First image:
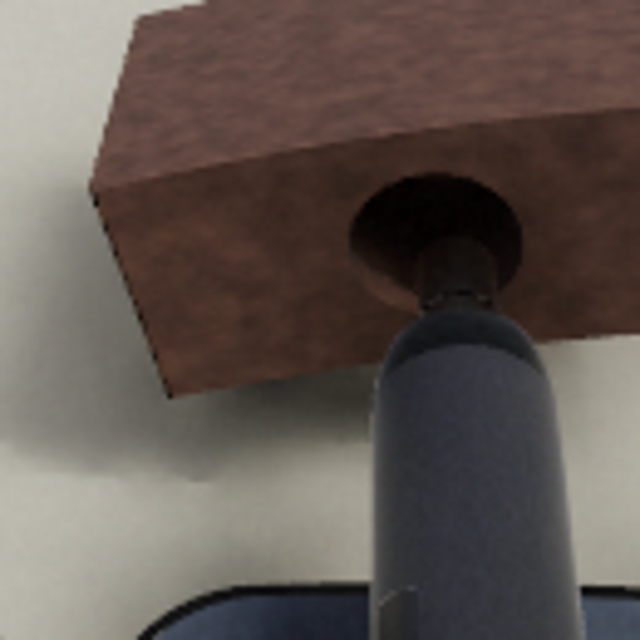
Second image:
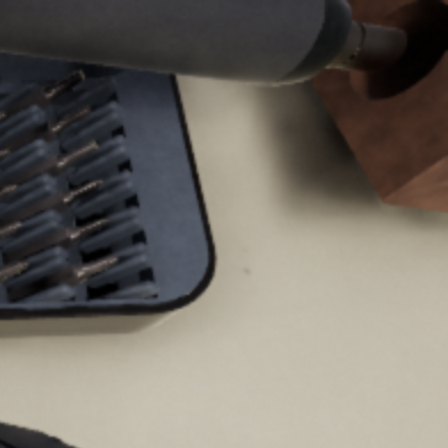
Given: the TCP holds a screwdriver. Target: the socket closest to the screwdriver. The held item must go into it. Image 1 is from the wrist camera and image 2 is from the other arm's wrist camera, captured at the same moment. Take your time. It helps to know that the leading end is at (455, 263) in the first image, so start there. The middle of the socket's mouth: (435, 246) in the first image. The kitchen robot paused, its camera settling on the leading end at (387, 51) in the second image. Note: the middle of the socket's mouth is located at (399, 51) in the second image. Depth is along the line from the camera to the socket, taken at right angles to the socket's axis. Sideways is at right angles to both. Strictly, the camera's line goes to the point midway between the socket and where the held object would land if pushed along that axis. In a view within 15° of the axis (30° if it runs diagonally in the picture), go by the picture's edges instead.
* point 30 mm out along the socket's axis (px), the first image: (448, 413)
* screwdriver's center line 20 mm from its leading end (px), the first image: (463, 383)
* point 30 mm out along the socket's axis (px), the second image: (280, 27)
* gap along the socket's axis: 0.5 cm
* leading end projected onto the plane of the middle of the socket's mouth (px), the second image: (405, 55)
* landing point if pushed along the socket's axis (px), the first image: (453, 240)
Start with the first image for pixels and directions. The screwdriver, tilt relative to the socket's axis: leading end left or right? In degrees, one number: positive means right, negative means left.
0.8
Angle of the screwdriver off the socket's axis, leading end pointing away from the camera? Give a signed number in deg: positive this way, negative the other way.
-2.9
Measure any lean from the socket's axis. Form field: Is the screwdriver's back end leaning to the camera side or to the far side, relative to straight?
The back end leans 2.9° to the far side.
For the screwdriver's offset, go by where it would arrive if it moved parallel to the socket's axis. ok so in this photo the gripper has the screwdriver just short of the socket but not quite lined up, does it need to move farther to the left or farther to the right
farther to the left
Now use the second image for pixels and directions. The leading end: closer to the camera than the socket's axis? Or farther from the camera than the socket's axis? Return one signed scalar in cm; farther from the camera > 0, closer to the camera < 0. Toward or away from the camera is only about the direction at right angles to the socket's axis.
-0.2
